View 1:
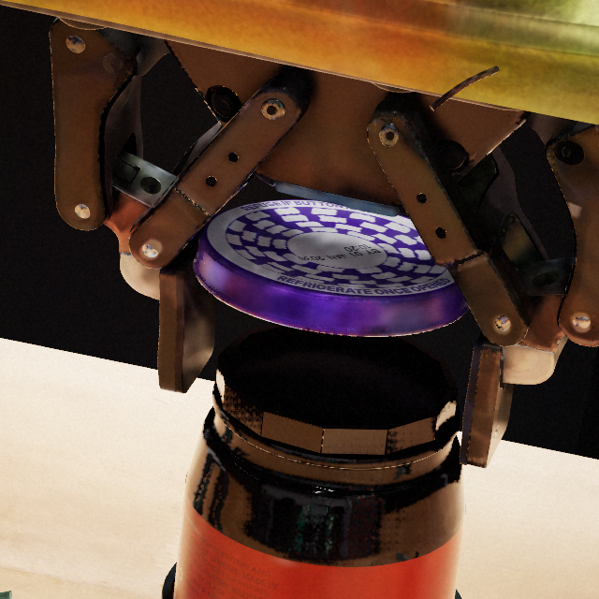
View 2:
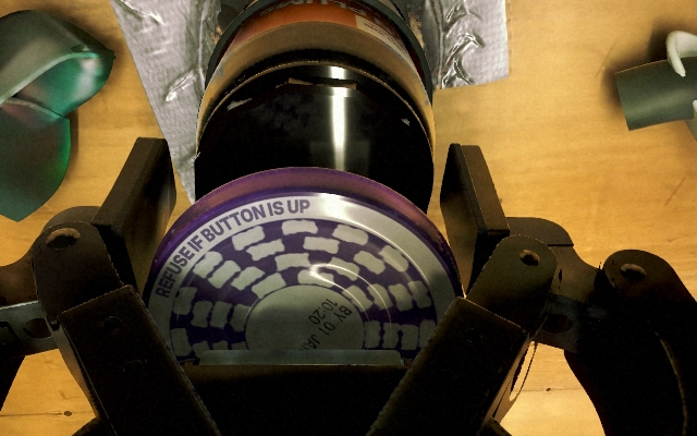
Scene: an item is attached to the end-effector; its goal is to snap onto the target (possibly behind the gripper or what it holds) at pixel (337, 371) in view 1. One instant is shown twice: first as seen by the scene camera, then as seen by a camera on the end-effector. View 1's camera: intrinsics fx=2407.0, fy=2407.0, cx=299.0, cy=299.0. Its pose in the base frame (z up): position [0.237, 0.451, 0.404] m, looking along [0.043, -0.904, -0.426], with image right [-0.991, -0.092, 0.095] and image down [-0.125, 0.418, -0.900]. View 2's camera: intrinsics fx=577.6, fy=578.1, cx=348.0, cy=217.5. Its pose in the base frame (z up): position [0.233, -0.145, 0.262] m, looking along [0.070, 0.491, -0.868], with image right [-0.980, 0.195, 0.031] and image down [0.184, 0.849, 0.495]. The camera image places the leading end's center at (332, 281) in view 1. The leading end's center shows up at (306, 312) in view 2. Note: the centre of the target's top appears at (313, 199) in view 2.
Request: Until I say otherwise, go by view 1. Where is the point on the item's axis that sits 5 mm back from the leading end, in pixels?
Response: (335, 262)
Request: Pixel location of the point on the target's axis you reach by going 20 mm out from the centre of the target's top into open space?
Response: (346, 299)
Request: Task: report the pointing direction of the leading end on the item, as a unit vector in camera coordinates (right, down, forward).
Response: [-0.12, 0.92, 0.37]
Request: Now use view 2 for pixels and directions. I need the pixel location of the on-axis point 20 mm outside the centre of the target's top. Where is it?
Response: (311, 242)
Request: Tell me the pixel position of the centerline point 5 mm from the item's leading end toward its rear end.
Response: (305, 326)
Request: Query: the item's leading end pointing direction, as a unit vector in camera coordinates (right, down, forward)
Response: [-0.03, -0.43, 0.90]
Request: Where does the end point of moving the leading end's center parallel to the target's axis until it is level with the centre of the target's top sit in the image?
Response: (310, 239)
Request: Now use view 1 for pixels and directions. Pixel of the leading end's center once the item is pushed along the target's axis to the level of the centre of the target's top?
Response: (320, 390)
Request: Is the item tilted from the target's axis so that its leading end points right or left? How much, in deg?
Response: Left, 1°
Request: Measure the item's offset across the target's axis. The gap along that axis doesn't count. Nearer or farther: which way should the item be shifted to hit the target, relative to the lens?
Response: Farther
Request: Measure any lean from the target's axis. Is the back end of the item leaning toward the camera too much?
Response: No
